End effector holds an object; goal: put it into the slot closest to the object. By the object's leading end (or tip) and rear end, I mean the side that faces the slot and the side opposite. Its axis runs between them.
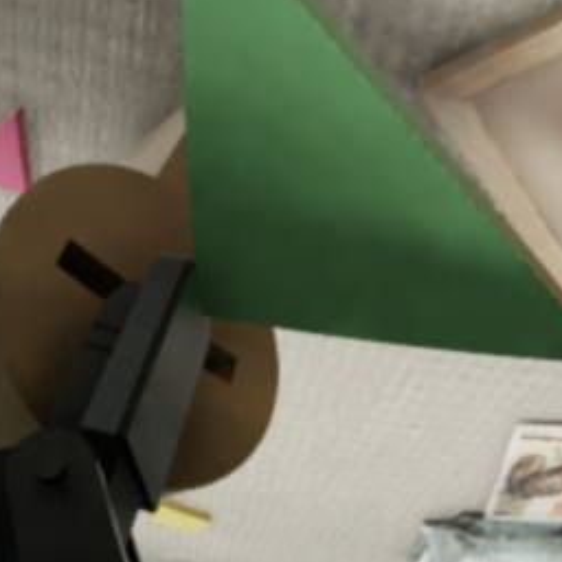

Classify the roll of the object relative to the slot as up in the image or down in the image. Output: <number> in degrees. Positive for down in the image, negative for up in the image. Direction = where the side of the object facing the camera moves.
-4.3
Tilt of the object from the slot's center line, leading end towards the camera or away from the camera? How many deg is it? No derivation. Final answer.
3.2 deg towards
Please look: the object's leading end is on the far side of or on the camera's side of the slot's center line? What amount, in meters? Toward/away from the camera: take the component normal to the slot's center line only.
0.0026 m to the camera's side
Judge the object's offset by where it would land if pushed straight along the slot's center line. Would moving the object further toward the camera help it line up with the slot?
No
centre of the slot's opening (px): [151, 316]
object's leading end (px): [204, 303]
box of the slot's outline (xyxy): [55, 237, 237, 385]
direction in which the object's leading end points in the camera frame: [-0.79, 0.49, 0.35]
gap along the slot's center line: 0.0172 m
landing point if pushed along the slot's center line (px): [151, 335]
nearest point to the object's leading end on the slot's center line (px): [203, 283]
